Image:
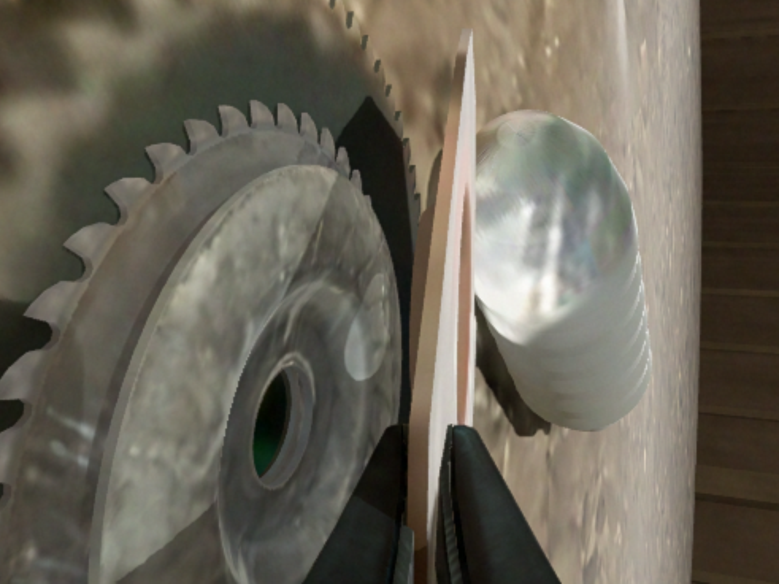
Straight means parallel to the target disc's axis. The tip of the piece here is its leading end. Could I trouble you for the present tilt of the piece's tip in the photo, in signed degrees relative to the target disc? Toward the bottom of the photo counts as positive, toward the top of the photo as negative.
+3°
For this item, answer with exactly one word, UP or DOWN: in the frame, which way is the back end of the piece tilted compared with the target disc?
UP
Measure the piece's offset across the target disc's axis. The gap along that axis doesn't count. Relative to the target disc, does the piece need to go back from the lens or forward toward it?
Forward toward the lens, 15.0 mm.
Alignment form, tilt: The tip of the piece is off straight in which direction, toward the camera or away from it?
The tip is off straight by 14° toward the camera.
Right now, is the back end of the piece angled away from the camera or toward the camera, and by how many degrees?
Away from the camera, 14 degrees
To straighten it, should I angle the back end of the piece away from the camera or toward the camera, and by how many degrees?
Toward the camera, 14 degrees
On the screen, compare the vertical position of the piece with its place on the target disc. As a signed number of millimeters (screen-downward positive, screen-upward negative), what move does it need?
+20.2 mm
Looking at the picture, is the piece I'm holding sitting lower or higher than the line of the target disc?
higher
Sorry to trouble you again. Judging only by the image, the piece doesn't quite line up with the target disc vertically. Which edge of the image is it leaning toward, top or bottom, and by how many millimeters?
Top, 20.2 mm
